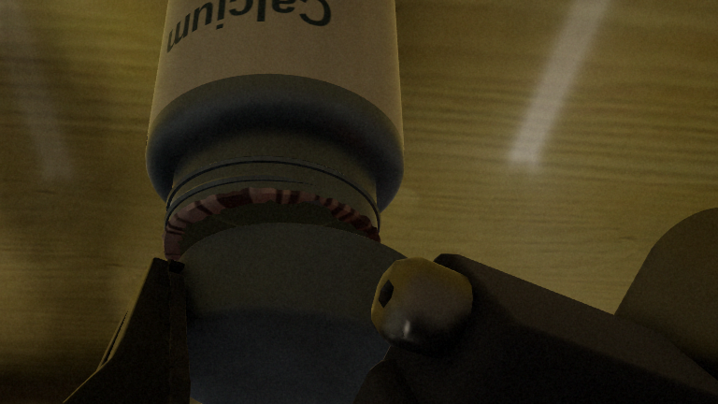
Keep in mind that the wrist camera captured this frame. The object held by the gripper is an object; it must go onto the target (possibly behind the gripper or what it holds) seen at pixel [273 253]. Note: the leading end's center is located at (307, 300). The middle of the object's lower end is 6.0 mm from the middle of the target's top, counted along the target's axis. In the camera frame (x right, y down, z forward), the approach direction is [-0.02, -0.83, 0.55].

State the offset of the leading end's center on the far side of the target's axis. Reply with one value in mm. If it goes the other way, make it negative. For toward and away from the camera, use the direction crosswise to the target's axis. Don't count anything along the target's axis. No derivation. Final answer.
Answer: 7
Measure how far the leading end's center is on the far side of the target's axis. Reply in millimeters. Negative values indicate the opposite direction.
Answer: 7
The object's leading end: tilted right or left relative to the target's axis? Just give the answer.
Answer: Right
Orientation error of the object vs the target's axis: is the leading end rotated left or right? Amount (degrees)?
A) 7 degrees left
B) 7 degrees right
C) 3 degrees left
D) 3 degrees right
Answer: B
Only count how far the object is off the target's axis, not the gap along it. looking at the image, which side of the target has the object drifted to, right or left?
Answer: right
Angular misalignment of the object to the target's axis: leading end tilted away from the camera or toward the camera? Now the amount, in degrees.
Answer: 3 degrees away
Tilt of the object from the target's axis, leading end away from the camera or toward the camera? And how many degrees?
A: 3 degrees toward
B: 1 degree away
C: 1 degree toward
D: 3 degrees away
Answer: D
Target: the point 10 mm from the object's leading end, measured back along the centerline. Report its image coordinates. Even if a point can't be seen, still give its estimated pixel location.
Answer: (300, 348)
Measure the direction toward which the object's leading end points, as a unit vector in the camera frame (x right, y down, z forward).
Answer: [0.09, -0.79, 0.60]
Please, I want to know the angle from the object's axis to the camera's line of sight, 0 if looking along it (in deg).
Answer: 60
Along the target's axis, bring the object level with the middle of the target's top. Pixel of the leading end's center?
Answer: (308, 272)
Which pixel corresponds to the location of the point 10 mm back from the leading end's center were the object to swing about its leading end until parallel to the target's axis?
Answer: (307, 350)
